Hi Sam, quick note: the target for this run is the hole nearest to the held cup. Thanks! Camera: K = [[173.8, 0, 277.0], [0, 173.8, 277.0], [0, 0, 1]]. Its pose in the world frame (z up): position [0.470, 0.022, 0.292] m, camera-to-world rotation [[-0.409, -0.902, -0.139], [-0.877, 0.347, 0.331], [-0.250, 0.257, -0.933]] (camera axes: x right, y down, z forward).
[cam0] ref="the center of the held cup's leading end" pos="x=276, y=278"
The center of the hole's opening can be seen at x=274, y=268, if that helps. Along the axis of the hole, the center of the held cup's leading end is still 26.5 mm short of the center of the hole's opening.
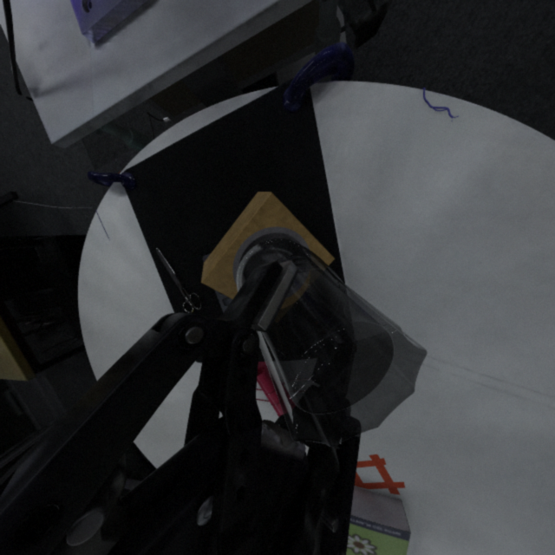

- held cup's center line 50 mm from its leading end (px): x=294, y=303
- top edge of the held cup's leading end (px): x=275, y=238
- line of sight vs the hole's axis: 29°
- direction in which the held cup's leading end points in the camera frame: [-0.27, -0.36, 0.89]
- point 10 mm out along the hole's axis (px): x=277, y=272
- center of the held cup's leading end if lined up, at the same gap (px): x=282, y=278
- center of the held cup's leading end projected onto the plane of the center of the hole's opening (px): x=269, y=268

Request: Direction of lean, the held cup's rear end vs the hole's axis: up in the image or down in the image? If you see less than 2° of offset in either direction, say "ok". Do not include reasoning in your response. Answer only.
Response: up

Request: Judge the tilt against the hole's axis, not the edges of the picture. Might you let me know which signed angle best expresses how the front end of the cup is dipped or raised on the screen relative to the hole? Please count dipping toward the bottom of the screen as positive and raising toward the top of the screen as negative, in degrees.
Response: +4°

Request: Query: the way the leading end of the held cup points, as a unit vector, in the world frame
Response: [0.31, 0.40, -0.86]

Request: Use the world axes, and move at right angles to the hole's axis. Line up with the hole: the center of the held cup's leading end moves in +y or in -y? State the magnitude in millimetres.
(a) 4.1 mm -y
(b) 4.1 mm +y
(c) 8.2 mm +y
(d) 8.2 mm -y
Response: a

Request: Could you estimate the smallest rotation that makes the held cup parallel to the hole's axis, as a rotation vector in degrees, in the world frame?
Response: [1, -5, -2]

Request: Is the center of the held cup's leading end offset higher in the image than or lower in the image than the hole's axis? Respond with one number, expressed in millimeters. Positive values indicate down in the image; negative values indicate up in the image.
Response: -1.4

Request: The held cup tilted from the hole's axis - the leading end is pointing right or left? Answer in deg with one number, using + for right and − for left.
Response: +3

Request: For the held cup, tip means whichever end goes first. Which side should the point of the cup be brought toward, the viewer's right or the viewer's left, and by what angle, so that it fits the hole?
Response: The viewer's left, 3°
